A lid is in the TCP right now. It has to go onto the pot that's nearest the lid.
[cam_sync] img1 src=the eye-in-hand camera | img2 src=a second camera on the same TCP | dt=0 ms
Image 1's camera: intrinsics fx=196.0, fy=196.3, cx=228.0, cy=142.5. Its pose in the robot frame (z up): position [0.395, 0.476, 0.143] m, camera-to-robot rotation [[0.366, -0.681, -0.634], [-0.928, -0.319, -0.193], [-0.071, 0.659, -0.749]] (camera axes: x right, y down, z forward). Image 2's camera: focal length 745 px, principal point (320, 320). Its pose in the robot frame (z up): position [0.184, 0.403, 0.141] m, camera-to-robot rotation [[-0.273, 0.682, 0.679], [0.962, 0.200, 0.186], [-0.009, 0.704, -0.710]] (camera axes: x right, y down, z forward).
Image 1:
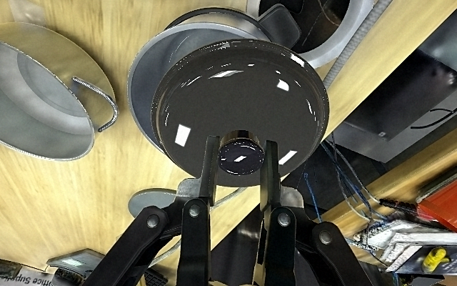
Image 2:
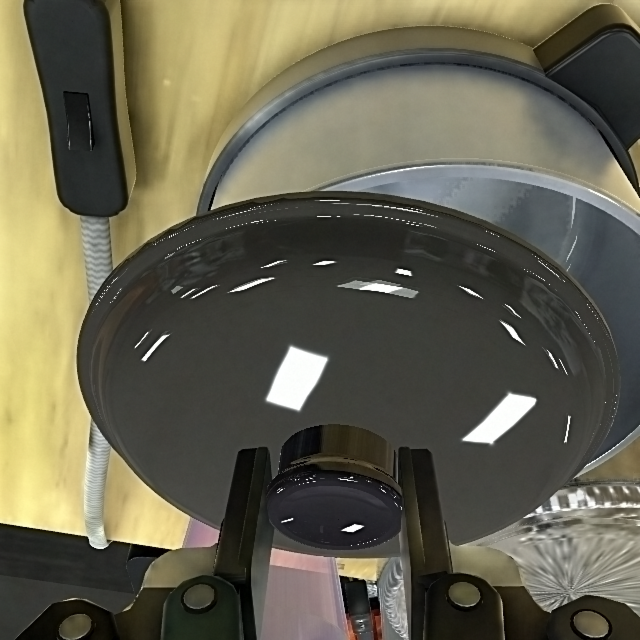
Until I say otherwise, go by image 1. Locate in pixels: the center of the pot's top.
(211, 117)
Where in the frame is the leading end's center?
(239, 131)
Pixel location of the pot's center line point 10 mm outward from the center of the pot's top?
(209, 125)
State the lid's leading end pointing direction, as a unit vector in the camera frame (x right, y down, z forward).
[0.01, -0.66, 0.75]
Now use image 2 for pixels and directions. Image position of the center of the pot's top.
(428, 382)
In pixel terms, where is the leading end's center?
(342, 408)
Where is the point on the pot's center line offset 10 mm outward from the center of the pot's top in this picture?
(432, 414)
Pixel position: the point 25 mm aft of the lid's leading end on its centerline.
(336, 502)
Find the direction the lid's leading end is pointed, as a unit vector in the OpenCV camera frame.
[0.07, -0.71, 0.70]
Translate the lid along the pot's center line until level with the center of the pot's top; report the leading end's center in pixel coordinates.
(341, 375)
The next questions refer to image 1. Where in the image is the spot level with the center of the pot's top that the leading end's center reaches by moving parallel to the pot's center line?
(239, 123)
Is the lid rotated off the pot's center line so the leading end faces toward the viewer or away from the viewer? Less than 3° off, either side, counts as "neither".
neither
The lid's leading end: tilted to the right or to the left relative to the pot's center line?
Left
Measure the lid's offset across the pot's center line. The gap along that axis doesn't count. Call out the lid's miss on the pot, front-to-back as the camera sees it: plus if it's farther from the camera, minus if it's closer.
+1.6 mm
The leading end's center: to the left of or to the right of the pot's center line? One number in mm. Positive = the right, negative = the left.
21.2
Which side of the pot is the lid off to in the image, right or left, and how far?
Right, 21.2 mm
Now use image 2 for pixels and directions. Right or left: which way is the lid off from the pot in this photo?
It's off to the left.
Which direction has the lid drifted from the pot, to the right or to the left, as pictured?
It has drifted to the left.
